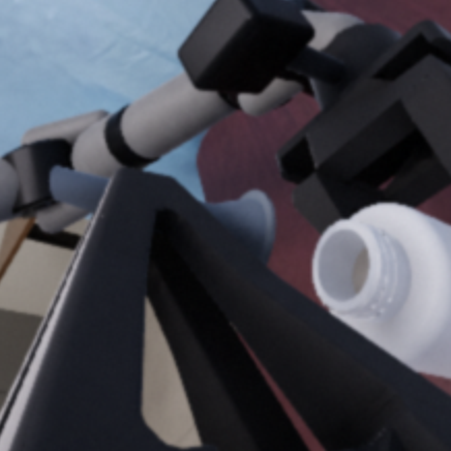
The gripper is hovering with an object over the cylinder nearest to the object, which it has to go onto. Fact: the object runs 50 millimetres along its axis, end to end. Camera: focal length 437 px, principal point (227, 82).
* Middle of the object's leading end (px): (249, 236)
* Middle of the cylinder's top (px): (342, 263)
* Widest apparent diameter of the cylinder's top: 96 px
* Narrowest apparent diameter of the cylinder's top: 68 px
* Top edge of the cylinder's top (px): (351, 218)
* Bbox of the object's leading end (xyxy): [225, 191, 275, 286]
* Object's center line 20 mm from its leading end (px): (176, 216)
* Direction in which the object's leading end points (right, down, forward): [0.86, 0.36, 0.37]
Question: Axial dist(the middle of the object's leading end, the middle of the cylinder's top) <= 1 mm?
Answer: No
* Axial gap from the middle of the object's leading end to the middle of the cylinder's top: 32 mm
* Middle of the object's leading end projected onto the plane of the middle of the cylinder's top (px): (341, 265)
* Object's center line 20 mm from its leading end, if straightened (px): (179, 214)
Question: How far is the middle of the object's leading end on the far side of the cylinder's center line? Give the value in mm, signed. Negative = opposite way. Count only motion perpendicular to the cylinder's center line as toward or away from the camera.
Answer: 0
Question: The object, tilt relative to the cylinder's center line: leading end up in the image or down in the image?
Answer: Up
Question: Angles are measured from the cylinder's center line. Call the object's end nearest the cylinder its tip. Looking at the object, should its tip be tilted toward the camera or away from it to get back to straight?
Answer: away
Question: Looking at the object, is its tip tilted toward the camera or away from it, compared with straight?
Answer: toward
